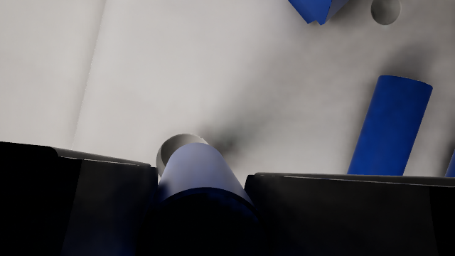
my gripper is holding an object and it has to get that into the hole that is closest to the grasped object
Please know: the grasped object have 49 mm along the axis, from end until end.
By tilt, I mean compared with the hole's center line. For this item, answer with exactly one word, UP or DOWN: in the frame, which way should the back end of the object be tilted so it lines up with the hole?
DOWN
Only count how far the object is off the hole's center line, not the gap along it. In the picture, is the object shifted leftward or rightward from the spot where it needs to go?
It's shifted rightward.
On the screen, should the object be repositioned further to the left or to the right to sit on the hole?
It should be repositioned further to the left.
